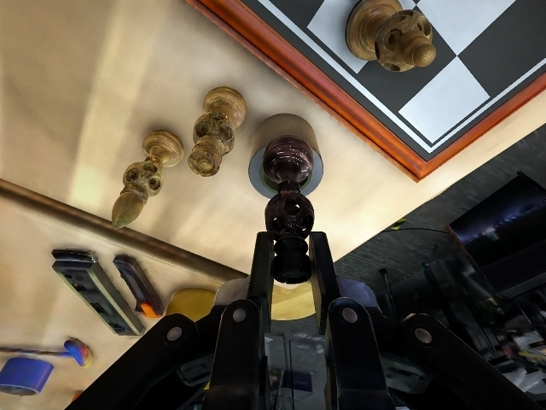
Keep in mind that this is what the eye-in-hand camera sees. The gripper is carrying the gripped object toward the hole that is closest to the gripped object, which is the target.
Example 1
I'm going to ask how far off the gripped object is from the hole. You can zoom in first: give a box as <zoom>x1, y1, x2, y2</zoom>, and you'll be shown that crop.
<zoom>140, 20, 470, 350</zoom>
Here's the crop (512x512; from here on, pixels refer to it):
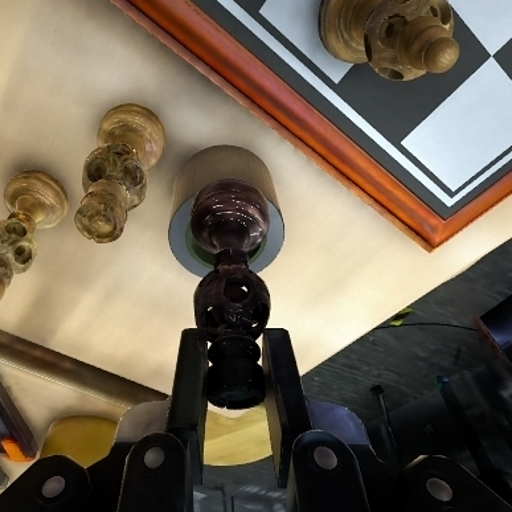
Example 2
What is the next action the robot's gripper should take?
Tilt the gripped object's rear end 8° closer to the camera, pivoting on its leading end. Shift the gripped object 2.1 mm left and 20.9 mm farther from the camera. Then push it straight in.
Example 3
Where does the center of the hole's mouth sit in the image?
(226, 238)
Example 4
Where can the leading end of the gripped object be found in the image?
(229, 211)
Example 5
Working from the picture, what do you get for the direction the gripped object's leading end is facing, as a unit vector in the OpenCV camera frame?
[0.01, -0.78, 0.63]
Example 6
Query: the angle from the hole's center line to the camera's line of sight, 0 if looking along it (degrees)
35°
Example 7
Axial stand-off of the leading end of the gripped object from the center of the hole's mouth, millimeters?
11.1 mm
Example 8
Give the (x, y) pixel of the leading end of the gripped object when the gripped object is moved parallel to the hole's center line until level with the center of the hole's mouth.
(228, 196)
